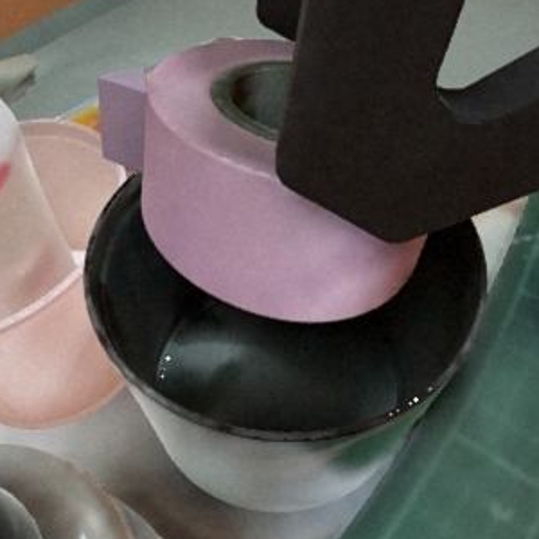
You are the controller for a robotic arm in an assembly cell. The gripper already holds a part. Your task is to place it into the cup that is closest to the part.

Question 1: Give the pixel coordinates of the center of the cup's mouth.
(286, 238)
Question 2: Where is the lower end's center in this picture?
(285, 211)
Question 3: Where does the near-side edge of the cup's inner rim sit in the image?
(276, 432)
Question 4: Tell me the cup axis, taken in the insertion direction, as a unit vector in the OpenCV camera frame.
[0.18, 0.63, 0.76]
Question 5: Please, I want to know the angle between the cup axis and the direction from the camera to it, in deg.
42 deg
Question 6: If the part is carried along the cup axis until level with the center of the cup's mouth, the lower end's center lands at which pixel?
(284, 239)
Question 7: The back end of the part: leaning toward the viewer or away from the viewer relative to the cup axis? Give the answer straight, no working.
away
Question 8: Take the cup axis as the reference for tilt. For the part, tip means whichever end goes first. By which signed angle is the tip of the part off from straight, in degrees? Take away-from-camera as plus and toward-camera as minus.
-8°
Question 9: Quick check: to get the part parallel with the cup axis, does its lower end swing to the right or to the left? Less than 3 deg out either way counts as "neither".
right
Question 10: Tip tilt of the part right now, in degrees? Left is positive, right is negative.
+10°
